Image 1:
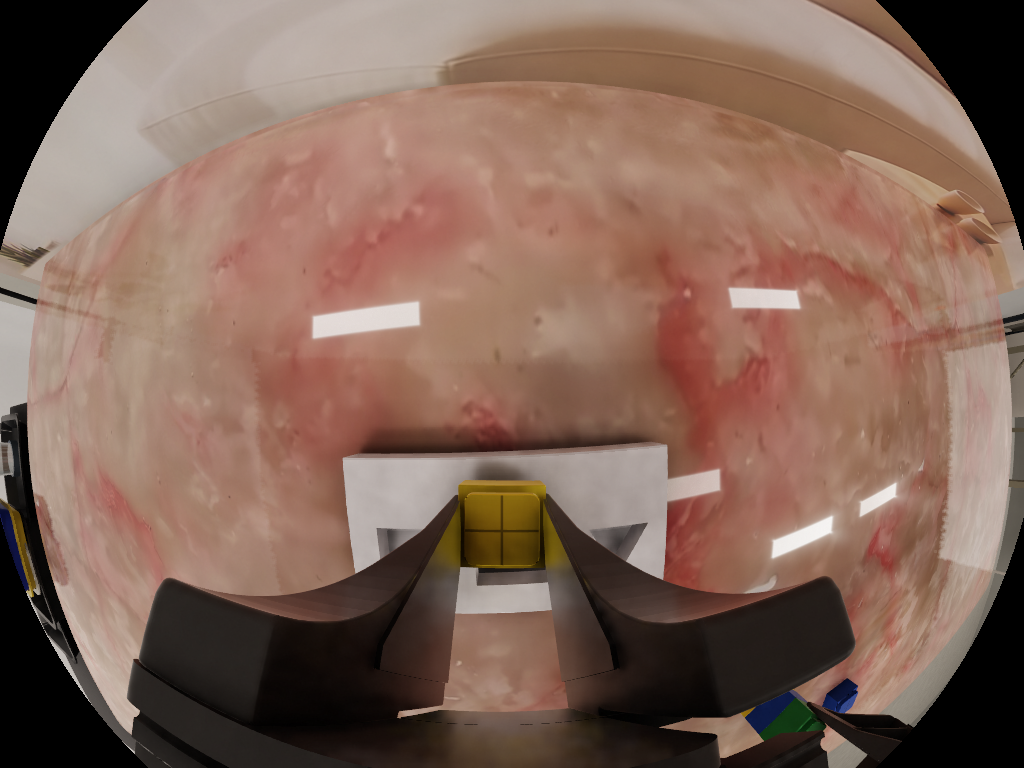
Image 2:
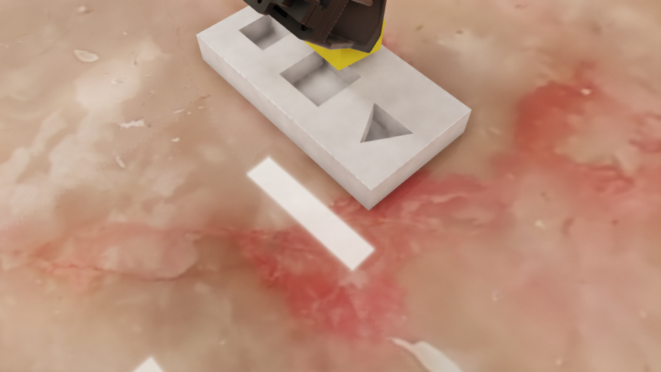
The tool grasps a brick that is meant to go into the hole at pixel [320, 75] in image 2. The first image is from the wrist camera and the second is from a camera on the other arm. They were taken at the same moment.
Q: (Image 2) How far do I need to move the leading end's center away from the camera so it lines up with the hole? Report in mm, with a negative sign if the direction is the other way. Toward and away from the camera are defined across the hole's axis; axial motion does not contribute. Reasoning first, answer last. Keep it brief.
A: Image 2: leading end at (341, 44), hole at (320, 75)
Image 1: leading end at (502, 518), hole at (511, 552)
Let g be the gap along the axis, d the offset away from image 2's camera, and s the offset to the right in image 2
s ≈ 12.1 mm
In image 2 it looks 16.9 mm out along the axis: 0.7 g + 0.71 d - 0.02 s = 16.9
In image 1 it looks -14.8 mm out along the axis: 0.37 g - 0.64 d - 0.67 s = -14.8
Solving: g = 8.8 mm, d = 15.5 mm
Final answer: -15.5
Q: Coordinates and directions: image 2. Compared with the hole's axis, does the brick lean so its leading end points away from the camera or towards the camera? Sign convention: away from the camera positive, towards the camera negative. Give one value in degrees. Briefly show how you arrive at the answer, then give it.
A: Leading end at (341, 44)
10 mm back along its center line: (343, 30)
If it were straight, that would be at (342, 30)
The difference has a component of 0.8 px away from the camera
At about 1.23 px/mm, that's 0.8 / 1.23 = 0.7 mm
Its tail end leans asin(0.7 / 10) = 4° that way, so its leading end points towards the camera
Final answer: -4
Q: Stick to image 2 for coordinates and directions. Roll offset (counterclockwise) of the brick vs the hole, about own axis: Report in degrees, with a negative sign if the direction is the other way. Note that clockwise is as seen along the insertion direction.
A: -3
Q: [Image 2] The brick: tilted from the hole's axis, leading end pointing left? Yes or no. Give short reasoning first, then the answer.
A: Leading end at (341, 44)
10 mm back along its center line: (343, 30)
If it were straight, that would be at (342, 30)
The difference has a component of 1.2 px right
At about 1.8 px/mm, that's 1.2 / 1.8 = 0.7 mm
Its tail end leans asin(0.7 / 10) = 4° that way, so its leading end points left
Final answer: Yes
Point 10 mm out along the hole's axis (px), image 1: (512, 561)
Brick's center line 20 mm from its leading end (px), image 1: (501, 528)
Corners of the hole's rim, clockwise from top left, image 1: (472, 519), (547, 515), (549, 582), (476, 585)
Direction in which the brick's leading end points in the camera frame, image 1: [-0.02, 0.17, 0.99]
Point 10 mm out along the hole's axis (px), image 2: (319, 62)
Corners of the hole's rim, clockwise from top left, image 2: (278, 73), (322, 46), (361, 76), (317, 106)
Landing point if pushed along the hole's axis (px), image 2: (341, 56)
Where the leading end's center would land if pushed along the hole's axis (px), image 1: (502, 512)
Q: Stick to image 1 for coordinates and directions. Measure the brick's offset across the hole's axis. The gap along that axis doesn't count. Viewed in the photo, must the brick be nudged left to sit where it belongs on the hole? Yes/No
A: No
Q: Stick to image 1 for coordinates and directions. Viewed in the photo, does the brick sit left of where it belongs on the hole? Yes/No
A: Yes
